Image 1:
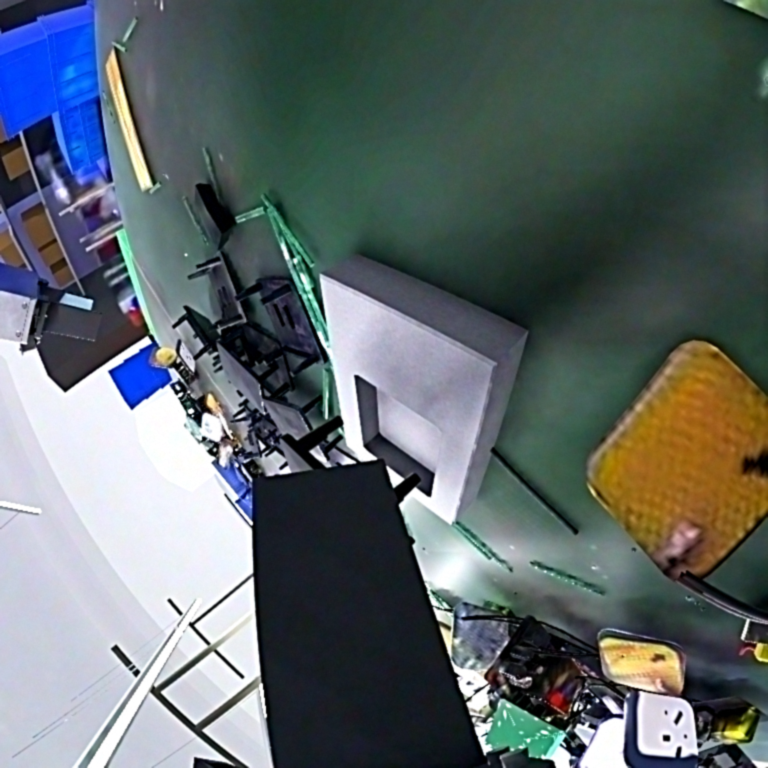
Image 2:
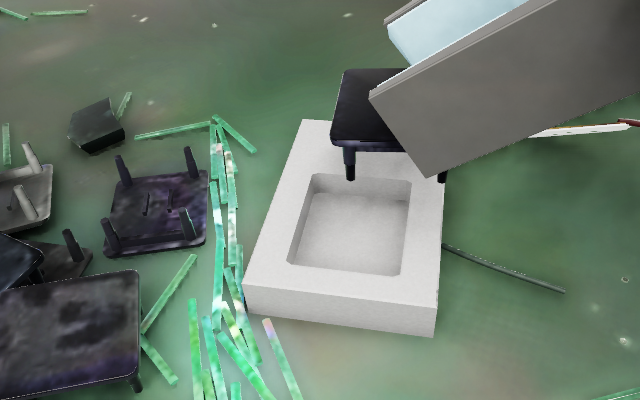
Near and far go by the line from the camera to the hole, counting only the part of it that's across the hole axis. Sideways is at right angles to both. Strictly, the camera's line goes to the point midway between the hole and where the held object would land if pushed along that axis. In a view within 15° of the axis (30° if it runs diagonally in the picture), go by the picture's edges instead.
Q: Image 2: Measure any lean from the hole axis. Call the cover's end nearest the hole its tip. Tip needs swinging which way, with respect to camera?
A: Away from the camera.

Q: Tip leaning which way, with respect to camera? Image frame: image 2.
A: Toward the camera.

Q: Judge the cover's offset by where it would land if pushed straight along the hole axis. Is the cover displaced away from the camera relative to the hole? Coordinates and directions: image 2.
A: Yes

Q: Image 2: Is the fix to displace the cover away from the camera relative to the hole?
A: No

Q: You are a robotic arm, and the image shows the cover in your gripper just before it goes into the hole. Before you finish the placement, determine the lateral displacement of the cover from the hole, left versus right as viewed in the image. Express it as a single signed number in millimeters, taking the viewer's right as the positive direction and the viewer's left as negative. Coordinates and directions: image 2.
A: +16 mm

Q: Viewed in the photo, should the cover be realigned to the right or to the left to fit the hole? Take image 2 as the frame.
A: Left

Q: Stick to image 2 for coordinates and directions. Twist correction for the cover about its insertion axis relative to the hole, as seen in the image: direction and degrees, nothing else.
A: clockwise 3°

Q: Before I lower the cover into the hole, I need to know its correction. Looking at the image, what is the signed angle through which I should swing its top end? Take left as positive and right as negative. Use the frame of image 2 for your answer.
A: -2°

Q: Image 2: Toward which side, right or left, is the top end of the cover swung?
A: left

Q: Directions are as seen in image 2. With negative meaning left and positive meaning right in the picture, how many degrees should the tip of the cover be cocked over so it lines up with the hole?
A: -2°
